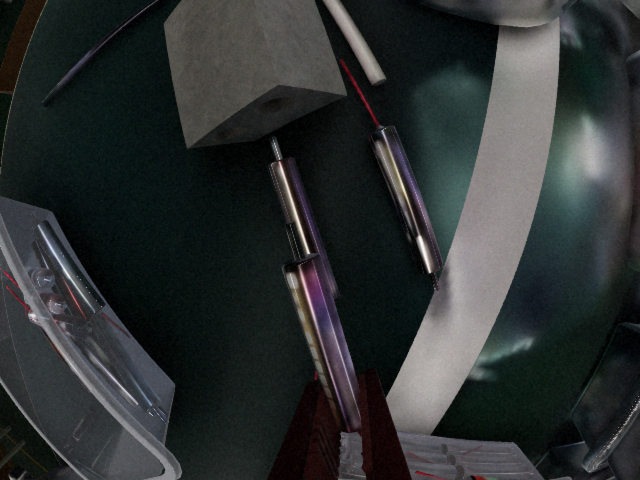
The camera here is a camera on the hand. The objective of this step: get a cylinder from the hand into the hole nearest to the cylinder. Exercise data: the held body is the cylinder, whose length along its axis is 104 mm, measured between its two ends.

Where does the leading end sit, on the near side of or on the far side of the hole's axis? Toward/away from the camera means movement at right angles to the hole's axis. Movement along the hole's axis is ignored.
Near side
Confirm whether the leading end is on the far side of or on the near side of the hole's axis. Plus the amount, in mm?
4 mm to the near side
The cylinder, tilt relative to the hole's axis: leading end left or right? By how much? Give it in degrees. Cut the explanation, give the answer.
0°
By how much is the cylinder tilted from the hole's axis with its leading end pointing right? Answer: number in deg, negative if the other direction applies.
0
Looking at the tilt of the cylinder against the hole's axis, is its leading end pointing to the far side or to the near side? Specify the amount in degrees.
4° to the far side
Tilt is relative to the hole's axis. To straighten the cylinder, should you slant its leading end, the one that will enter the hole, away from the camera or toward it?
toward
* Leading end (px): (289, 222)
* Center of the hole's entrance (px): (275, 105)
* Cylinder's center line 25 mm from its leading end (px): (315, 307)
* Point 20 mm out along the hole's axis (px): (293, 170)
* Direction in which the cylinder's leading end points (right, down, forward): [-0.28, -0.95, -0.10]
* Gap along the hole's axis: 34 mm
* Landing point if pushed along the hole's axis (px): (256, 107)
